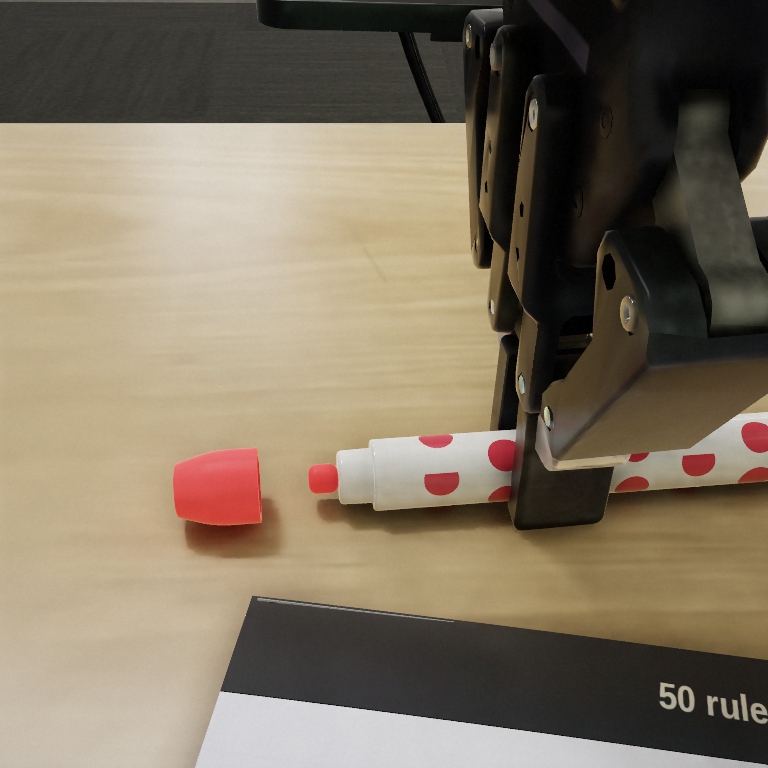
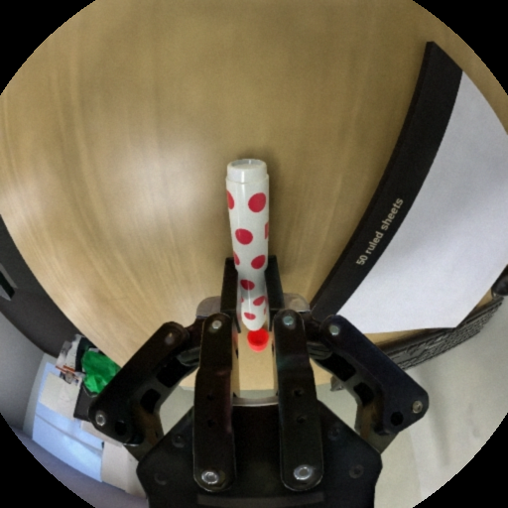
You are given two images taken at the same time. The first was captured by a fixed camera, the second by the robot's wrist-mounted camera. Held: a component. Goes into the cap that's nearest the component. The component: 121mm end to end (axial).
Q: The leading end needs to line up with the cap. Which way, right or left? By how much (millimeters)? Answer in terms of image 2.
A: 2 mm right

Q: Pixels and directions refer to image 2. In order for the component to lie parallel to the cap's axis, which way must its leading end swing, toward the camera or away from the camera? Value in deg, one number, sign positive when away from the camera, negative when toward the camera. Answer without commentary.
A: 0
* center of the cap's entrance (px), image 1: (259, 485)
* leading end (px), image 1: (308, 479)
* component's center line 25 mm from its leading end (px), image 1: (413, 472)
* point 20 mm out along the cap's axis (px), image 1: (345, 479)
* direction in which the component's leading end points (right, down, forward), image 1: [-0.99, 0.06, -0.09]
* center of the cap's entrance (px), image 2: (257, 336)
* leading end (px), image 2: (254, 328)
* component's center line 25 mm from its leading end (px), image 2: (253, 310)
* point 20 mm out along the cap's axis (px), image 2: (257, 324)
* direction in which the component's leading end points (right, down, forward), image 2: [0.03, 0.76, 0.65]
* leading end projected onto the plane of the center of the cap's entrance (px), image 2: (254, 334)
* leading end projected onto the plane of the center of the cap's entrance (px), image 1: (259, 483)

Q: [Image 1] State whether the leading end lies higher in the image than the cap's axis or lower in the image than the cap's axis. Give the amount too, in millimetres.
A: 0 mm
